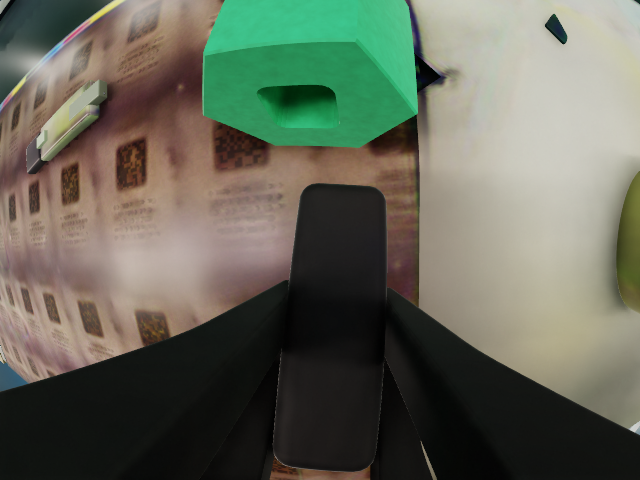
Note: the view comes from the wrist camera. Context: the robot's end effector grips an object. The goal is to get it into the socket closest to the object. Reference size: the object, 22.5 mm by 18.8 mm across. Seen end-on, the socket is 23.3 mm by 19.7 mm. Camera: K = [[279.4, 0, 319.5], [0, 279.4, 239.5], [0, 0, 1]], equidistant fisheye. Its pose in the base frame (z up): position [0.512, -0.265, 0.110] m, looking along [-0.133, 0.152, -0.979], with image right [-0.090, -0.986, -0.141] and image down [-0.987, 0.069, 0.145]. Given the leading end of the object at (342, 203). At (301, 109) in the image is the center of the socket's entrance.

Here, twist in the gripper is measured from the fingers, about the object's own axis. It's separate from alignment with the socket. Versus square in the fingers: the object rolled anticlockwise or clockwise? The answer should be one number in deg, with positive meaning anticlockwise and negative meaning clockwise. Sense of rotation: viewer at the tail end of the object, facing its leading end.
0

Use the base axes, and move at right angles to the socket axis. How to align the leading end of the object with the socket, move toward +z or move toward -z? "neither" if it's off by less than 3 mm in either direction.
neither

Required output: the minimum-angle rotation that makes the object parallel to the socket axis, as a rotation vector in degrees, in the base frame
[-3, -19, -2]

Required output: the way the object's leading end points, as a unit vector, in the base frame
[0.85, -0.09, -0.51]

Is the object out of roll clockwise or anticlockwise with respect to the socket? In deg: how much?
clockwise, 4°

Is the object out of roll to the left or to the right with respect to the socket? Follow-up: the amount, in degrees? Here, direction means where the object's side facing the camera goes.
right, 4°

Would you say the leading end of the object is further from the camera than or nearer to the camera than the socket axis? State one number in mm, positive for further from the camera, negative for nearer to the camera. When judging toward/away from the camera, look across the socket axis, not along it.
-0.8

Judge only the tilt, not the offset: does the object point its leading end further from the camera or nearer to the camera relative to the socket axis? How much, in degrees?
further, 19°

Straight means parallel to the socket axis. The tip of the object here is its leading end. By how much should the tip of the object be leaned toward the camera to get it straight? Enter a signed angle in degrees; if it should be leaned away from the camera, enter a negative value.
19°
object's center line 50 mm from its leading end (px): (326, 423)
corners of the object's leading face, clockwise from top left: (304, 177), (383, 181), (372, 224), (311, 220)
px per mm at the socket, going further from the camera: 1.8
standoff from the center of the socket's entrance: 25.0 mm
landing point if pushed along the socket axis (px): (349, 112)
